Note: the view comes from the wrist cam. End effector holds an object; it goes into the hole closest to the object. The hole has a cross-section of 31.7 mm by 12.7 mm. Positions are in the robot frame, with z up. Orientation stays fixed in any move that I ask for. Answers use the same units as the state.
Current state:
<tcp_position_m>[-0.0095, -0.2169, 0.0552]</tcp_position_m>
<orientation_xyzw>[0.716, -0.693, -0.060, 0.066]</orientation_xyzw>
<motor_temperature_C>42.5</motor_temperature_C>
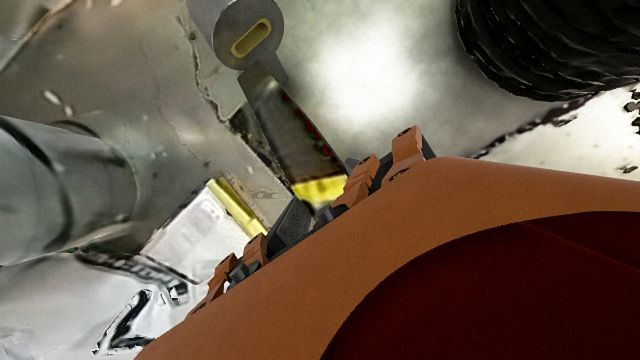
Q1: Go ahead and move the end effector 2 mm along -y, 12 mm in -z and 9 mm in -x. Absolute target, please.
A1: [-0.0185, -0.2189, 0.0432]
